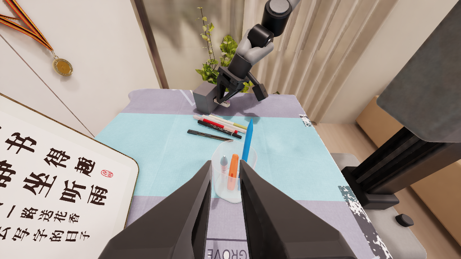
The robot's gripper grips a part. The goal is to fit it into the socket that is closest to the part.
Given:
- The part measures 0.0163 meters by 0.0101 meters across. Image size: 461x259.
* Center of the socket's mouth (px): (214, 98)
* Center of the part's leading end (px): (215, 99)
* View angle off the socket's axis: 61.5°
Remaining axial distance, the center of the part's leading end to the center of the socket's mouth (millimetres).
Can't tell exactly from this far: probably 0 to 10 mm. A closer look would settle it.
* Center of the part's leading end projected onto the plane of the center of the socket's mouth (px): (214, 99)
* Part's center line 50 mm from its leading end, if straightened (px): (228, 103)
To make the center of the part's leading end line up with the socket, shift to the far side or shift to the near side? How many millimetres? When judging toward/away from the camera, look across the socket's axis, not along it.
Hard to tell from this view: somewhere between 24.0 mm to the near side and 3.0 mm to the far side. A closer look or another angle would help.
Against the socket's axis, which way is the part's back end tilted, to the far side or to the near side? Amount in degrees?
Unclear from this view: somewhere between 9.0° to the near side and 22.0° to the far side. A closer look or another angle would help.
